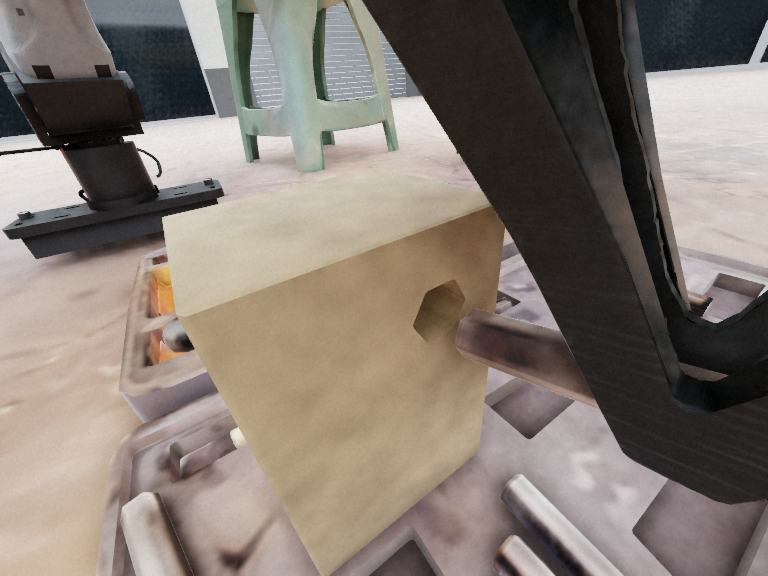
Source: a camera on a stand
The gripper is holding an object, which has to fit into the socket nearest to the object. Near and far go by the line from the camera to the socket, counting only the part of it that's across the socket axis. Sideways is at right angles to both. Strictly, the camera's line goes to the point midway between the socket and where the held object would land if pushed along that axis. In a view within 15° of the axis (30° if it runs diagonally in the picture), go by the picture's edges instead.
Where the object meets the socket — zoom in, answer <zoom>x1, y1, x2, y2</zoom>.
<zoom>350, 200, 630, 480</zoom>
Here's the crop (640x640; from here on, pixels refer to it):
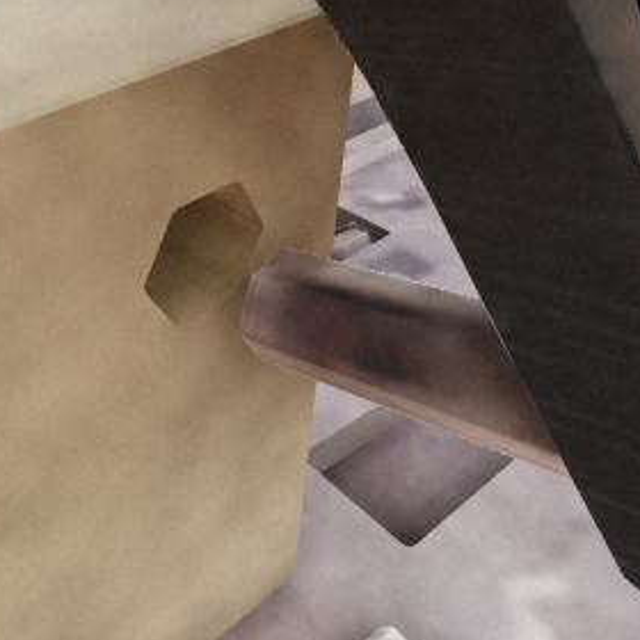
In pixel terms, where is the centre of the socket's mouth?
[206, 255]
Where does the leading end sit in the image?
[265, 300]
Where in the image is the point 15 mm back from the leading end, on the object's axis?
[423, 352]
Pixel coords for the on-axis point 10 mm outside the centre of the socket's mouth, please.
[287, 309]
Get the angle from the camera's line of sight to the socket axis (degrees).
54
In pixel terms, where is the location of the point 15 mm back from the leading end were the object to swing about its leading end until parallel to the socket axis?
[399, 390]
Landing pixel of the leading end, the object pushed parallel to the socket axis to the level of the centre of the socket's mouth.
[239, 283]
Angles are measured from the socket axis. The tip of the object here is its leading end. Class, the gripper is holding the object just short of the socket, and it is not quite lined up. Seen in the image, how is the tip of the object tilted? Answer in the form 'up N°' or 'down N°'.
down 15°
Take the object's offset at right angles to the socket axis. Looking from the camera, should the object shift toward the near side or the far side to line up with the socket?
Near side
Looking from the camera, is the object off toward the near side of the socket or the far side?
Far side
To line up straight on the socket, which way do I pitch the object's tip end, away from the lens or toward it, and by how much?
Away from the lens, 4°
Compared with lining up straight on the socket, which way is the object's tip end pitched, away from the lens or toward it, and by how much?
Toward the lens, 4°
